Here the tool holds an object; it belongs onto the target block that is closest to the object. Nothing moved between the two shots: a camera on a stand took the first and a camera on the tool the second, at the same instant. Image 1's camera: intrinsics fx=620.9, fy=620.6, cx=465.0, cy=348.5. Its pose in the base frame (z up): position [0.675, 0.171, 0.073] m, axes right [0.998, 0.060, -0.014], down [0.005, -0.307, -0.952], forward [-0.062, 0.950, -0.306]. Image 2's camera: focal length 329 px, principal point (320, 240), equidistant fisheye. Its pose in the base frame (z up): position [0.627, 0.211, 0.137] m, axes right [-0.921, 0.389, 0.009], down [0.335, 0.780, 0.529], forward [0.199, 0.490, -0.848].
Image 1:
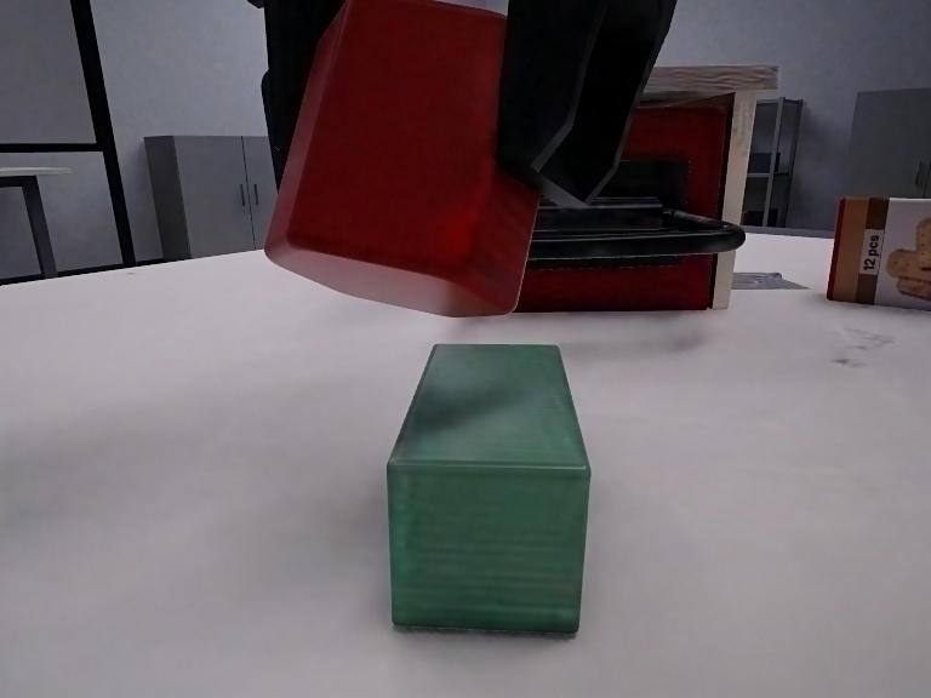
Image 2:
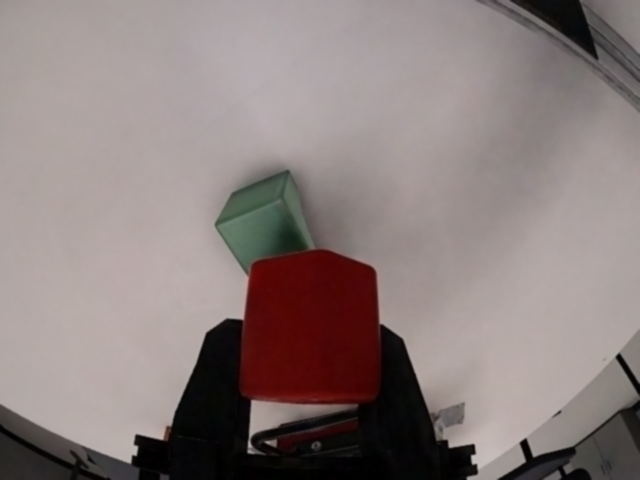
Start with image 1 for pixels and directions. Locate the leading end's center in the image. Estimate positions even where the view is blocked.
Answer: (388, 288)
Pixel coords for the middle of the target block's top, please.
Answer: (492, 389)
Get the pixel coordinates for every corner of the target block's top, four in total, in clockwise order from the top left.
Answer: (431, 342), (559, 342), (594, 467), (385, 463)
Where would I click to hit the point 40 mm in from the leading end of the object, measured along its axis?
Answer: (440, 72)
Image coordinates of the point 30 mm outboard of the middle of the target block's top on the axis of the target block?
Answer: (492, 229)
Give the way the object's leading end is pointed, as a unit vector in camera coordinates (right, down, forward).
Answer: [-0.21, 0.97, -0.11]
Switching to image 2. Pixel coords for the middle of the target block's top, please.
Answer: (280, 271)
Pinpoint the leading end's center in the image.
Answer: (312, 277)
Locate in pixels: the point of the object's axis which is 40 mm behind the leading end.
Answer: (308, 398)
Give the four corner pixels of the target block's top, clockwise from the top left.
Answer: (212, 225), (281, 196), (340, 308), (281, 326)
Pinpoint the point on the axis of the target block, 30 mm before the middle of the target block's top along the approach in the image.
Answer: (273, 323)
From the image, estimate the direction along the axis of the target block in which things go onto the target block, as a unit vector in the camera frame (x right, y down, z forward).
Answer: [-0.01, -0.53, 0.85]
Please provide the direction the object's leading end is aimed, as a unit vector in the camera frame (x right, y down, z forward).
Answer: [0.02, -0.86, 0.51]
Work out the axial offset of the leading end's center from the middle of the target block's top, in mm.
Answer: 21.0 mm
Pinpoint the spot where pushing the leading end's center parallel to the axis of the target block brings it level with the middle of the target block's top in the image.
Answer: (312, 243)
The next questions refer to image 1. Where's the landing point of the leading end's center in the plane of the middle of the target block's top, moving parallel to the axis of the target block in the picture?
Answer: (394, 402)
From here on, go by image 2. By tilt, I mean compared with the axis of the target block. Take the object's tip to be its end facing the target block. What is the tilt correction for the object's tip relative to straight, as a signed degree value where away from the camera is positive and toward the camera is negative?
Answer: +27°
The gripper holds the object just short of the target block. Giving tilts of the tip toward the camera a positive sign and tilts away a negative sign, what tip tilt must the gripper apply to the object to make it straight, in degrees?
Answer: -27°
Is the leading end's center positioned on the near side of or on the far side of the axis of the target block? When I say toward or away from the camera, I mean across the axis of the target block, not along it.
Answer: near side
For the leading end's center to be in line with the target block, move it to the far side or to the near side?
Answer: far side
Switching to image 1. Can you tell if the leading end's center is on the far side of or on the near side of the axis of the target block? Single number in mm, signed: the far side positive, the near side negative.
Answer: -5.3
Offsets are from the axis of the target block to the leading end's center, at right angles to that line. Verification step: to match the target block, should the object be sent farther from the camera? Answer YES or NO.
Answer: YES
